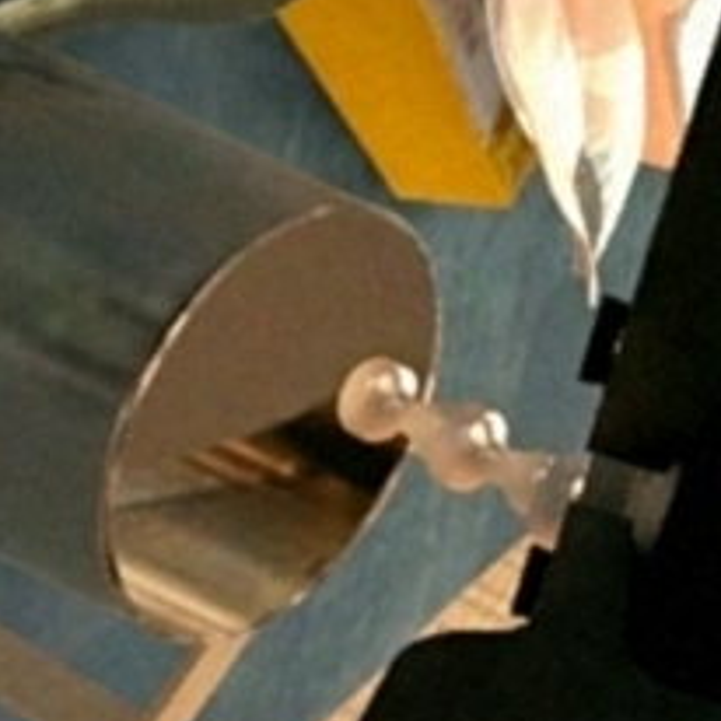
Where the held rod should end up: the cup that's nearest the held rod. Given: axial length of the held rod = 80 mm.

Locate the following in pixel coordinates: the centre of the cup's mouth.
[306, 430]

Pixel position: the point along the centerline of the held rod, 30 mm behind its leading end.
[538, 485]

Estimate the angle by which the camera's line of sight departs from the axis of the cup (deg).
58 degrees

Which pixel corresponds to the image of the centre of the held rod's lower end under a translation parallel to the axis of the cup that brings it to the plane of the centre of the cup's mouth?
[333, 378]

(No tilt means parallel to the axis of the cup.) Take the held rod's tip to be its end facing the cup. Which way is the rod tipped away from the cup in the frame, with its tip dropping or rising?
rising

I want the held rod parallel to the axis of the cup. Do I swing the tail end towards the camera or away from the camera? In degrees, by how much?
Away, 7 degrees

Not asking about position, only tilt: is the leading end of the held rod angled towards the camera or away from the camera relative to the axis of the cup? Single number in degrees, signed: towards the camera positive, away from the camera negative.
-7
